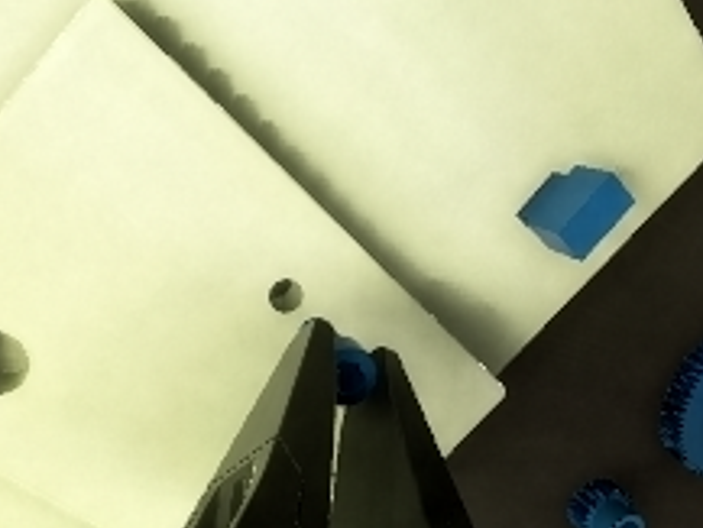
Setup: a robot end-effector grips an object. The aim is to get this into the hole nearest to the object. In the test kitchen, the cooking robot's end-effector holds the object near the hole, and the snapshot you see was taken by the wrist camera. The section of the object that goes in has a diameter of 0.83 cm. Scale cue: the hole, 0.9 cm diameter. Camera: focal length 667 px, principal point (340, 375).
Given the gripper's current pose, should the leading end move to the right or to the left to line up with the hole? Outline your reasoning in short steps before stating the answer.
Leading end at (314, 333), hole at (286, 296)
Gap along the axis ≈ 20.1 mm
Pushed straight in, it lands at (296, 307)
Its miss has a component of 9.3 px to the right
Scale that way ≈ 3.75 px/mm
Offset = 9.3 / 3.75 = 2.5 mm
Answer: left
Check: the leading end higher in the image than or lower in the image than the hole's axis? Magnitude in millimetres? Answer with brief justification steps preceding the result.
Leading end at (314, 333), hole at (286, 296)
Gap along the axis ≈ 20.1 mm
Pushed straight in, it lands at (296, 307)
Its miss has a component of 12.5 px toward the bottom of the picture
Scale that way ≈ 3.66 px/mm
Offset = 12.5 / 3.66 = 3.4 mm
Answer: lower, 3.4 mm
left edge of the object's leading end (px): (297, 334)
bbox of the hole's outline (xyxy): [269, 279, 303, 312]
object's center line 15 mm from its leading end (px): (330, 355)
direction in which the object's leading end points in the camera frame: [-0.26, -0.38, 0.89]
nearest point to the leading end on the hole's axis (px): (304, 320)
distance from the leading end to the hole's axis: 4.2 mm
